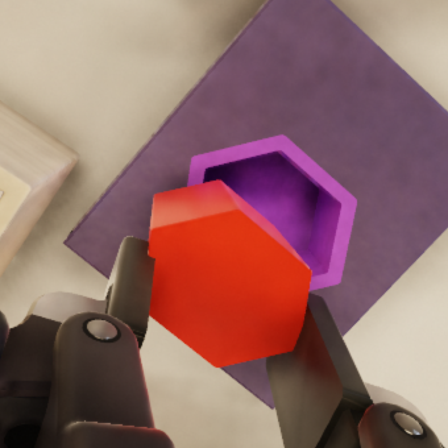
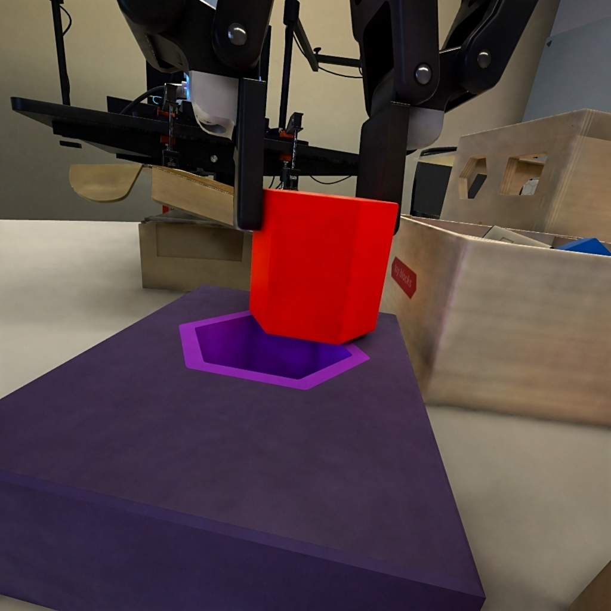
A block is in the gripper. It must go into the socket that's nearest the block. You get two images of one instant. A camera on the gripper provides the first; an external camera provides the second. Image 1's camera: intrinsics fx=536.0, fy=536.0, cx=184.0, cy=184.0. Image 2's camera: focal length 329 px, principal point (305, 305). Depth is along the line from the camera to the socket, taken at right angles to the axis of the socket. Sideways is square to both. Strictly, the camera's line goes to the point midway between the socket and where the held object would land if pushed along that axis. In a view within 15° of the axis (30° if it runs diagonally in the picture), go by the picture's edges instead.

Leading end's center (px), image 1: (210, 240)
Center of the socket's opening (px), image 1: (267, 221)
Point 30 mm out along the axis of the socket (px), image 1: (290, 252)
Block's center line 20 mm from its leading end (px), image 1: (217, 262)
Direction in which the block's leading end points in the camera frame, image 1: [-0.04, -0.17, 0.98]
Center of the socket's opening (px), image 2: (271, 341)
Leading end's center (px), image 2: (310, 321)
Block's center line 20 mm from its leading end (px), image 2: (317, 261)
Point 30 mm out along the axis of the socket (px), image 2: (281, 238)
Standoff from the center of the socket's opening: 2 mm
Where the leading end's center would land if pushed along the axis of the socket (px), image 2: (309, 327)
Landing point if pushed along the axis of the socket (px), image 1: (210, 238)
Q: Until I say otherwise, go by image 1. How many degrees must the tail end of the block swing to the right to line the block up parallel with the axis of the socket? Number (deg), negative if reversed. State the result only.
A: -1.1
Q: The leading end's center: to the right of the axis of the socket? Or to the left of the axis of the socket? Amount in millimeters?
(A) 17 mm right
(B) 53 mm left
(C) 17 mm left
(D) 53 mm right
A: C
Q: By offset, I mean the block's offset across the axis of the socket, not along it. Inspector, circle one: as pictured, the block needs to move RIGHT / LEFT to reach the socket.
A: Right
